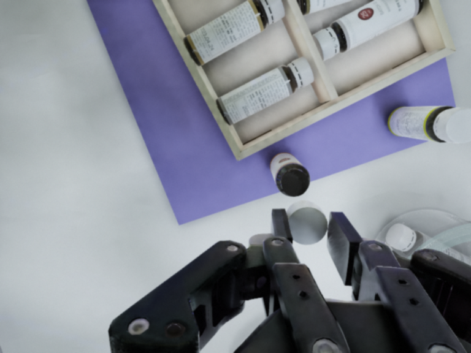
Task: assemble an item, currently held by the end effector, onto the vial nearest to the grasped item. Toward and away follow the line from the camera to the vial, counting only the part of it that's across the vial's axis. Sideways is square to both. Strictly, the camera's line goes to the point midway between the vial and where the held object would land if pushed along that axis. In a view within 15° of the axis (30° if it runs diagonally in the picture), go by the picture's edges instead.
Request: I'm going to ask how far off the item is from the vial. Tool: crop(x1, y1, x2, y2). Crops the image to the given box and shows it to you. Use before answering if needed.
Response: crop(250, 150, 350, 250)
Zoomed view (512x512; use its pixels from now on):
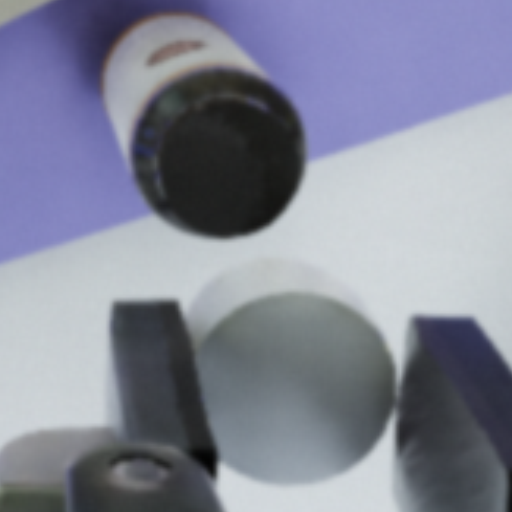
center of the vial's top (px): [229, 170]
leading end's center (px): [272, 346]
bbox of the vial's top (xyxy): [160, 103, 299, 237]
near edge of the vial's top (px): [195, 110]
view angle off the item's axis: 21°
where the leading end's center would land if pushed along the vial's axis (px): [225, 255]
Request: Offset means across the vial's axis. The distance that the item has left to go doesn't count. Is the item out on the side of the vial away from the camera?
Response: Yes
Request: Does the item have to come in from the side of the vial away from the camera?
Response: Yes
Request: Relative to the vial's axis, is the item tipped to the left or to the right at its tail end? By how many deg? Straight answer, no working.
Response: 1° left
